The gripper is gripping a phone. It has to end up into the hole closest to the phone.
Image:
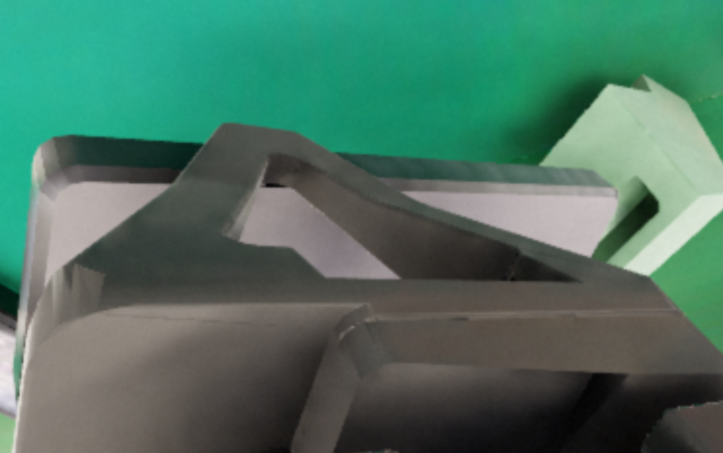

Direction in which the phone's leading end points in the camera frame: [0.76, 0.01, 0.65]
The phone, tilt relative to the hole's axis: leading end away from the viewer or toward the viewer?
Toward
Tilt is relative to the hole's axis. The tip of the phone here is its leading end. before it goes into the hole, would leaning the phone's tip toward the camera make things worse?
yes
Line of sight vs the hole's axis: 33°
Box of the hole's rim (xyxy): [523, 172, 663, 320]
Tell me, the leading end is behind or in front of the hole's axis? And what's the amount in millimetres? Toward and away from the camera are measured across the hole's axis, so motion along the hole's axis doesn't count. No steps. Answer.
3 mm in front
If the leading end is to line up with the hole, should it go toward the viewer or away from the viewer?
Away
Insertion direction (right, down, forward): [0.62, -0.04, 0.78]
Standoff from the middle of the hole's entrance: 13 mm
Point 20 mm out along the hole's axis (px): x=548, y=256
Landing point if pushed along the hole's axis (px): x=597, y=255
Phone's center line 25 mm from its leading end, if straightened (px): x=517, y=270
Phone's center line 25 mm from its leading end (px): x=504, y=264
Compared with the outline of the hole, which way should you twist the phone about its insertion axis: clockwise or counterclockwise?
Twist it clockwise.
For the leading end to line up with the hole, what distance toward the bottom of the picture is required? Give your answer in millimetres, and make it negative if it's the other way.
-2
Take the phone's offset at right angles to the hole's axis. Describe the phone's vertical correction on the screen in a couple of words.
Move it up
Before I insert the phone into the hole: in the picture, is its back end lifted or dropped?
Lifted
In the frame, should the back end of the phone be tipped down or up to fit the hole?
down
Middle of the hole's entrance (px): x=588, y=250
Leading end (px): x=573, y=260
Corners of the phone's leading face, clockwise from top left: x=599, y=172, x=626, y=196, x=549, y=341, x=527, y=315
